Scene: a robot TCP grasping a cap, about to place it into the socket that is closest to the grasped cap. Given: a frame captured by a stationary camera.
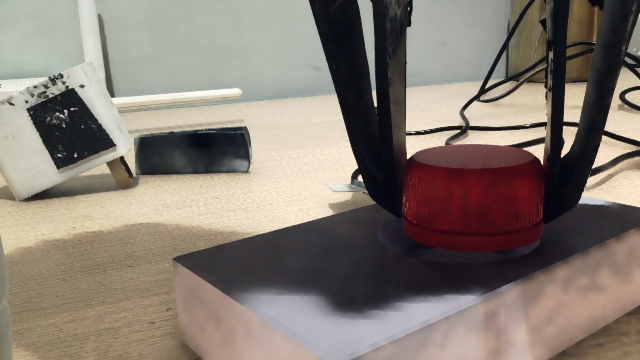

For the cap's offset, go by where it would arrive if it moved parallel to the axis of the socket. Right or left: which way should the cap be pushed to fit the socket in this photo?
It should be pushed to the left.
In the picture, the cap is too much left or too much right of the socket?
Too much right
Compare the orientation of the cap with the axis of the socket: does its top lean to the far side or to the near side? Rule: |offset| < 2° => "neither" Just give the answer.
neither
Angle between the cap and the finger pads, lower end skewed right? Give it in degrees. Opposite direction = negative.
+0.5
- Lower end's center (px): (471, 228)
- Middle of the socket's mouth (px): (456, 233)
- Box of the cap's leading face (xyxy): [403, 208, 542, 252]
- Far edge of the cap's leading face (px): (470, 208)
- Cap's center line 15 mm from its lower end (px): (471, 163)
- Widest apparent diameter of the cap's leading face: 139 px
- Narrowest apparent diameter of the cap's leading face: 44 px
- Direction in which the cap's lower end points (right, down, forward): [0.05, 0.97, 0.24]
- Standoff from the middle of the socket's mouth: 1.5 mm
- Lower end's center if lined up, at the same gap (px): (456, 227)
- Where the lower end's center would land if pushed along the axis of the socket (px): (471, 234)
